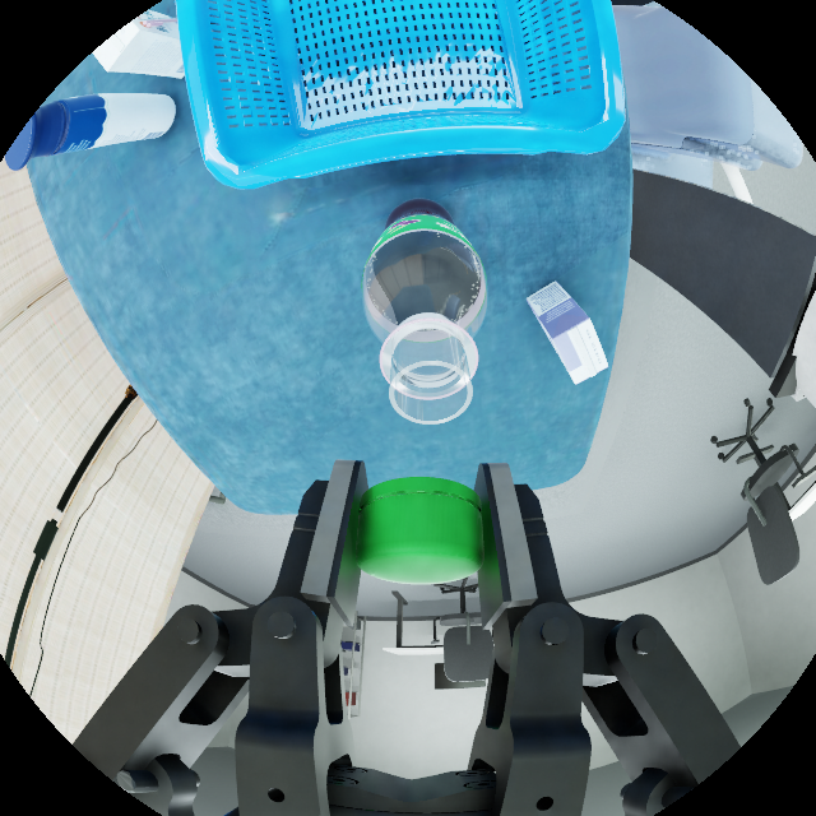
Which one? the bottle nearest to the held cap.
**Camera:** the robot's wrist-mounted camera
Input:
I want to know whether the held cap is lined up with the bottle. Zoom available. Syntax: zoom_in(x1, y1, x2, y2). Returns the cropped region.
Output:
zoom_in(250, 250, 600, 600)
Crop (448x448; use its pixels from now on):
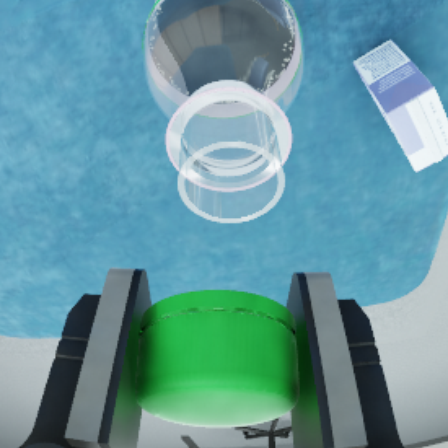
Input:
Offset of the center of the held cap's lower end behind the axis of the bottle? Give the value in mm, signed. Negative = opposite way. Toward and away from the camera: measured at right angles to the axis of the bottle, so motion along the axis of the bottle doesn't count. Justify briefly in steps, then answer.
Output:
Leading end at [217, 329], bottle at [231, 185]
Gap along the axis ≈ 31.3 mm
Pushed straight on, it lands at [217, 217]
Its miss has a component of 31.6 px away from the viewer
Scale that way ≈ 3.07 px/mm
Offset = 31.6 / 3.07 = 10.3 mm
=> +10.3
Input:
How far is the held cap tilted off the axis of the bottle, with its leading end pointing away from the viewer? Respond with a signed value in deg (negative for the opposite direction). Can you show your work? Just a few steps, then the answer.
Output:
If it were straight, the held cap would be seen about 60° from end-on
It's seen about 64° from end-on
Its tail end leans 64 - 60 = 4° away from the viewer, so its leading end points toward the viewer
=> -4
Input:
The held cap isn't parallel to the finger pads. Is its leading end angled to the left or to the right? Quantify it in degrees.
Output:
left, 1°
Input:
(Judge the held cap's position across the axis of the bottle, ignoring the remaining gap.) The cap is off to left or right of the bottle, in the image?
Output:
Left
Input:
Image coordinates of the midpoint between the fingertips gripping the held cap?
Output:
[218, 324]
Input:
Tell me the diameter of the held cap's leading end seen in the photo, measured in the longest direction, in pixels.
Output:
154 px
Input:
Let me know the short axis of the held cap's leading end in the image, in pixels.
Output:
69 px
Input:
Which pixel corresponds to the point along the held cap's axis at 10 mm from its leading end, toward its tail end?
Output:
[217, 375]
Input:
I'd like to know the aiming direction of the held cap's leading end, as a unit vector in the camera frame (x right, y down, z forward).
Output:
[0.03, -0.72, 0.69]
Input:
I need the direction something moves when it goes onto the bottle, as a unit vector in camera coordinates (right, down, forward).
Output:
[0.02, -0.68, 0.73]
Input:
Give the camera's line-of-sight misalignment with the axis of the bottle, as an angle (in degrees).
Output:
41°
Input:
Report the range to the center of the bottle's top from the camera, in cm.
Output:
9.7 cm
